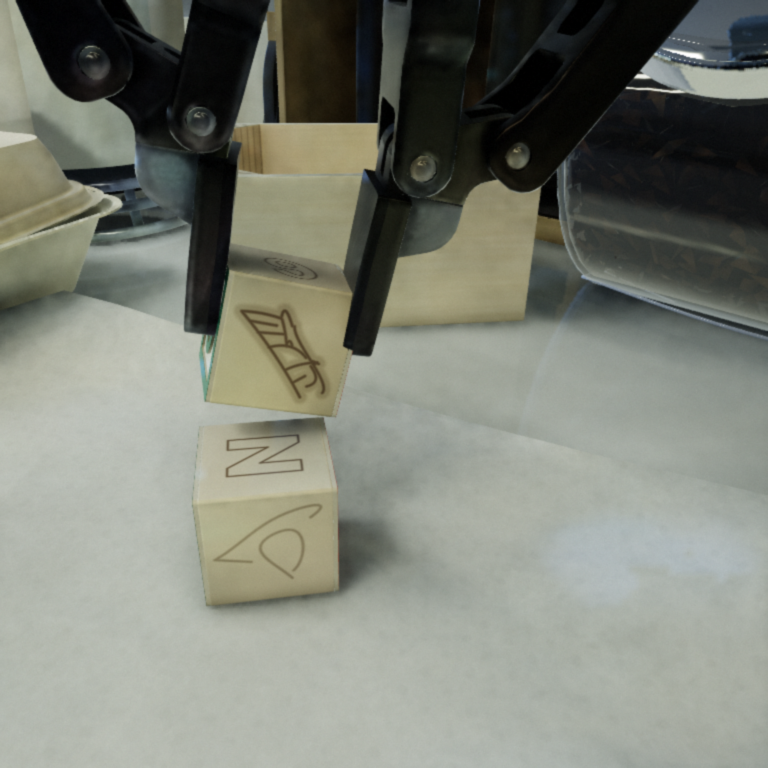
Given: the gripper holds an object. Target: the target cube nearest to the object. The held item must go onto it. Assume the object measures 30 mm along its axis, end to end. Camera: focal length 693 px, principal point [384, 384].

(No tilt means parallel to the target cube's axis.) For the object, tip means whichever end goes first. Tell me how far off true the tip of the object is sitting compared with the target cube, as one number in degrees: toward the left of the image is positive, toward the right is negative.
15°

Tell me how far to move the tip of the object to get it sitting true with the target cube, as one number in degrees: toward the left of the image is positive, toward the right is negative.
-15°

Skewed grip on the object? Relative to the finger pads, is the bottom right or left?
Left
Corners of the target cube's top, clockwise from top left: [199, 424], [323, 415], [338, 489], [191, 502]
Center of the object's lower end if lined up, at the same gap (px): [261, 426]

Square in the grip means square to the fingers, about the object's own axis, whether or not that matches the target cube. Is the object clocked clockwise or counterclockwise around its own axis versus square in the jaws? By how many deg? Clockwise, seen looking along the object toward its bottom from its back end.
Counterclockwise, 7°
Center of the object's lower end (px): [264, 385]

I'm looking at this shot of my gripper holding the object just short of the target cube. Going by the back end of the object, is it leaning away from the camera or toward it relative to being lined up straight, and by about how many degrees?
Away from the camera, 6°

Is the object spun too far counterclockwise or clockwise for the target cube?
Counterclockwise

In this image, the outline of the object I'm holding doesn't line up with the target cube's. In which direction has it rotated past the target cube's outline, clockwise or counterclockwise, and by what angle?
Counterclockwise, 5°.

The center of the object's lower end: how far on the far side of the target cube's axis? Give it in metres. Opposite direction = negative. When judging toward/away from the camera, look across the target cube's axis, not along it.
0.019
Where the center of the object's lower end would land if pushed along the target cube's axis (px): [265, 412]
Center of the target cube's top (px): [264, 454]
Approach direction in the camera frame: [-0.02, 0.88, 0.48]
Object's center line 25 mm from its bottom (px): [285, 286]
